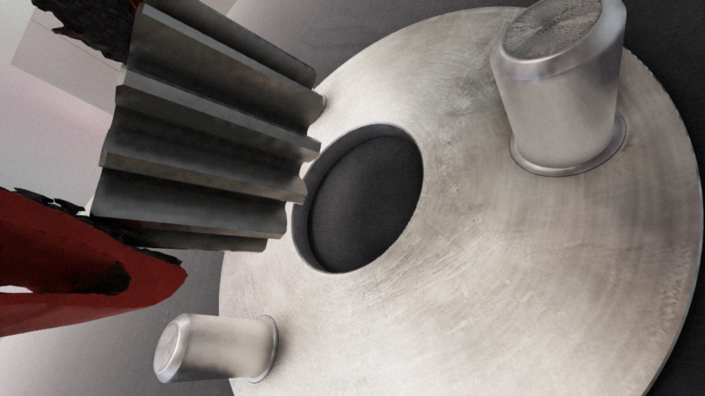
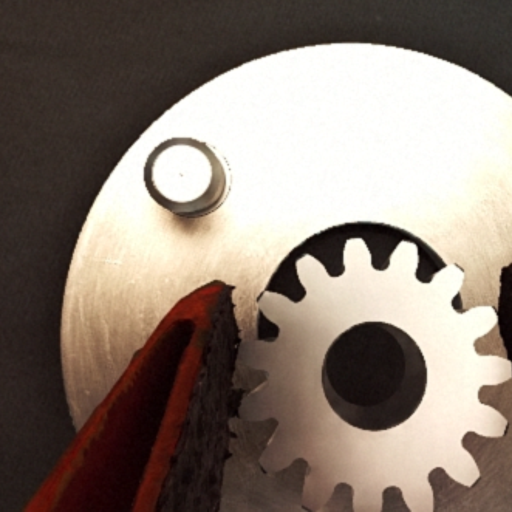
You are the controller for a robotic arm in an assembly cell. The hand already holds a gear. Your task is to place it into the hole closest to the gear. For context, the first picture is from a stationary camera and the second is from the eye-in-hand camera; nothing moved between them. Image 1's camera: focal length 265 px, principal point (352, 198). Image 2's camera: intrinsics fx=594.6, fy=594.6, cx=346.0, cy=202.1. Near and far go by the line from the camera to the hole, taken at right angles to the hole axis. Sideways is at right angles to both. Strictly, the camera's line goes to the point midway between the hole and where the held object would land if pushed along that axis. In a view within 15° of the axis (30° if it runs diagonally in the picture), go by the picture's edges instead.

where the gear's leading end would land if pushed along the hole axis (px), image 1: (349, 206)

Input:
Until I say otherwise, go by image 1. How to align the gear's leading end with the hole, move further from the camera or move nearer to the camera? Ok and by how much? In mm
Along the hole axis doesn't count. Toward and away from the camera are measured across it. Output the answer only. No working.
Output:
further, 4.8 mm

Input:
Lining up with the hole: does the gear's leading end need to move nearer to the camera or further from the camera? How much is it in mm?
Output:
further, 4.8 mm
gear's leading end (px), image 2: (365, 364)
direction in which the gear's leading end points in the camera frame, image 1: [0.74, 0.18, 0.64]
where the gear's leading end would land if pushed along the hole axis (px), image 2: (339, 331)
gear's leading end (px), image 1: (269, 156)
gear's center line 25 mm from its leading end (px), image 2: (374, 374)

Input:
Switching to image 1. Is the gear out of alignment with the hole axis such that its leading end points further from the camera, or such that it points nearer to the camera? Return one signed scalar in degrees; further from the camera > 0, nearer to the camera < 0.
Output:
-2

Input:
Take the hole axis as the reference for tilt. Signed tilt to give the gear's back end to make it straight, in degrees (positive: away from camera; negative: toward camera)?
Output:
-2°
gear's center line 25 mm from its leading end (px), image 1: (125, 114)
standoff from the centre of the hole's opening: 29.3 mm

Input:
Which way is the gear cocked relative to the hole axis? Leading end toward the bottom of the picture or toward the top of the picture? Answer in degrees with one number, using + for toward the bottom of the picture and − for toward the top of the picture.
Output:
-15

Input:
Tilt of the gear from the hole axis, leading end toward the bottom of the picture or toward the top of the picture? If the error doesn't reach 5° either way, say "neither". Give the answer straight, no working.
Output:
up
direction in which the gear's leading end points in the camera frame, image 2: [-0.02, 0.20, 0.98]
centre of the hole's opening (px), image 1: (346, 190)
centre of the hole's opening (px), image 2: (363, 327)
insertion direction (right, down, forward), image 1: [0.61, 0.40, 0.69]

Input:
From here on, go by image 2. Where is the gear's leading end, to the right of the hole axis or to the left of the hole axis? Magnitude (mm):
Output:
left, 5.9 mm

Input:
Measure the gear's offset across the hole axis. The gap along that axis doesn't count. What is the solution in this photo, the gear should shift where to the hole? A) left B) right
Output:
B

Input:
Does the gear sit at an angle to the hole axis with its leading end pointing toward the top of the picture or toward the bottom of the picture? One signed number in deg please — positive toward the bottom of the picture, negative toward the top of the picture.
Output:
12

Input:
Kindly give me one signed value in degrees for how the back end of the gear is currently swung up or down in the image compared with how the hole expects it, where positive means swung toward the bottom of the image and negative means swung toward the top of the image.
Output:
-12°
